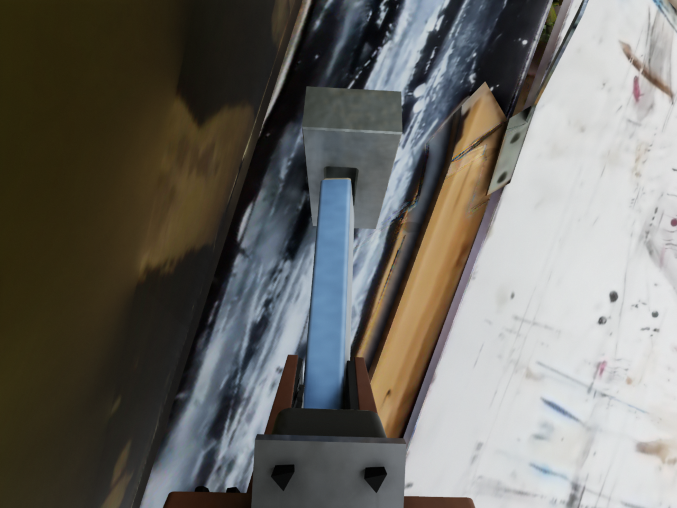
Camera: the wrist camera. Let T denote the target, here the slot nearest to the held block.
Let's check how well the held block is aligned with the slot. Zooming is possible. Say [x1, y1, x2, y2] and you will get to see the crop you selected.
[150, 60, 540, 450]
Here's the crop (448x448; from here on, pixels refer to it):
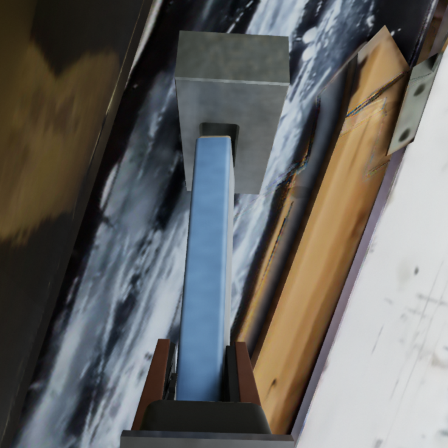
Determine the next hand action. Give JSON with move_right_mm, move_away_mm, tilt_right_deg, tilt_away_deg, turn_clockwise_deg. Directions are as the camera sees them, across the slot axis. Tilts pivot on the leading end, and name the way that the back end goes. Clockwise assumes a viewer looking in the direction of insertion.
{"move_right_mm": 0.6, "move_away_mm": -2.1, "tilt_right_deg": 0, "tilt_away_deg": 4, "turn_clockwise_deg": 7}
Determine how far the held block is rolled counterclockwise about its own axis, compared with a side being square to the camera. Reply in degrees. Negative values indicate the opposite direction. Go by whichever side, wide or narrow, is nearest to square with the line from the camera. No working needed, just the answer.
7
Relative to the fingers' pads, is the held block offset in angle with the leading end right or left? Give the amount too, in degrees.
1° right
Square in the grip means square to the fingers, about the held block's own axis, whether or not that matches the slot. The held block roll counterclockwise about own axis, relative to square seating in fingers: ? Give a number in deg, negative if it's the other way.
9
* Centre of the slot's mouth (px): (218, 147)
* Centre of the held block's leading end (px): (216, 153)
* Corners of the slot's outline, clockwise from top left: (199, 122), (239, 124), (234, 168), (200, 166)
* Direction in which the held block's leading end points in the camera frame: [0.05, -0.89, 0.45]
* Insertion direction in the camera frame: [0.05, -0.92, 0.38]
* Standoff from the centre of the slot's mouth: 2.5 mm
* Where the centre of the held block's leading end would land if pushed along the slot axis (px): (217, 149)
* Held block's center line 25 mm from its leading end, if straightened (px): (214, 197)
